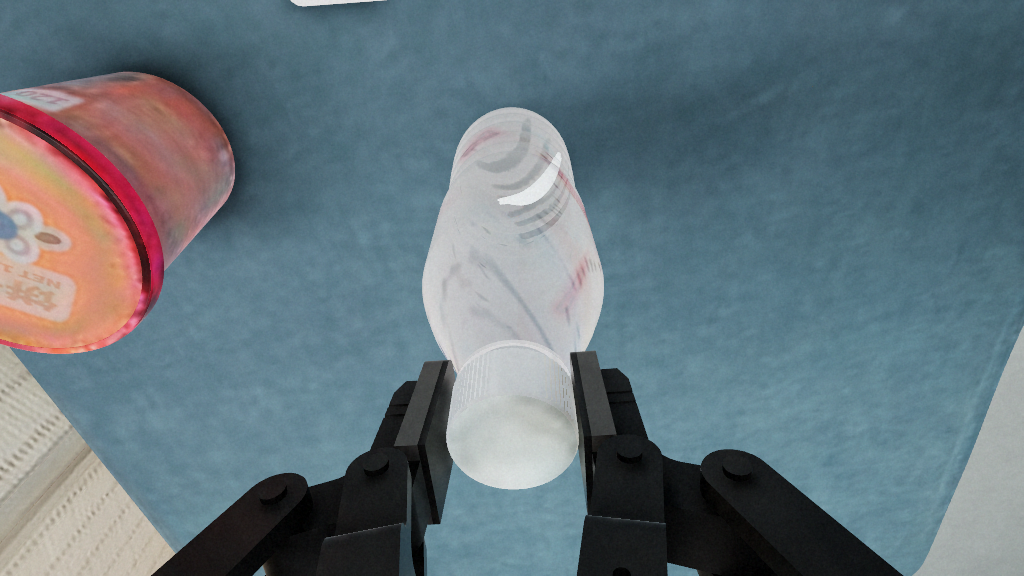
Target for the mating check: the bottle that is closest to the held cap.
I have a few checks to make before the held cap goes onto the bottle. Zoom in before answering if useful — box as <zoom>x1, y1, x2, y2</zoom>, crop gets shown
<zoom>400, 300, 600, 500</zoom>
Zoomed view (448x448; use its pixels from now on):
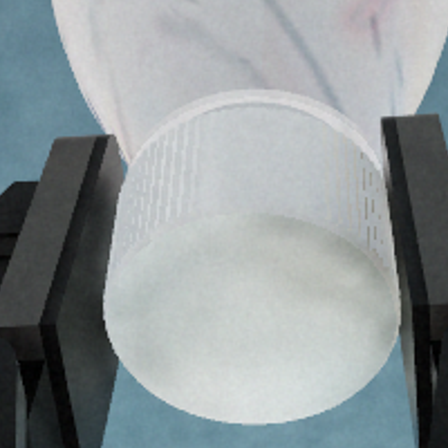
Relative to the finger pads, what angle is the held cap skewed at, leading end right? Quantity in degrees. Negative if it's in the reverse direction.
0
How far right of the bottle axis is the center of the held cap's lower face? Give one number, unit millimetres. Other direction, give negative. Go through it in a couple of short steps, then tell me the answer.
Leading end at (254, 217), bottle at (255, 204)
Gap along the axis ≈ 2.0 mm
Pushed straight on, it lands at (254, 205)
Its miss has a component of 0.8 px left
Scale that way ≈ 8.24 px/mm
Offset = 0.8 / 8.24 = 0.1 mm
Answer: -0.1
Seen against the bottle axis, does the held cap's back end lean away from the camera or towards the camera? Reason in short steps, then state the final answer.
If it were straight, the held cap would be seen about 43° from end-on
It's seen about 41° from end-on
Its back end leans 43 - 41 = 2° towards the camera, so its leading end points away from the camera
Answer: towards
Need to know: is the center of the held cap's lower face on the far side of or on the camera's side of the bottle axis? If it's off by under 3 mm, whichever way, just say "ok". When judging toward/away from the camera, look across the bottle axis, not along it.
ok
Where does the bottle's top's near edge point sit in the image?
(254, 98)
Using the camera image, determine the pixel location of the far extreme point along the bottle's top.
(256, 299)
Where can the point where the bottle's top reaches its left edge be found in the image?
(122, 205)
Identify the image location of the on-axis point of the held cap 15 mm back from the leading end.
(252, 308)
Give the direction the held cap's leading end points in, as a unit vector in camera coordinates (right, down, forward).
[0.02, -0.49, 0.87]
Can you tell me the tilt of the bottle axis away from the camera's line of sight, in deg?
42°
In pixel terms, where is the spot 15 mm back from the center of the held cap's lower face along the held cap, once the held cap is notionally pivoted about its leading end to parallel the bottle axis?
(255, 312)
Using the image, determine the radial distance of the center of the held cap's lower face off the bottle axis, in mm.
0.2 mm
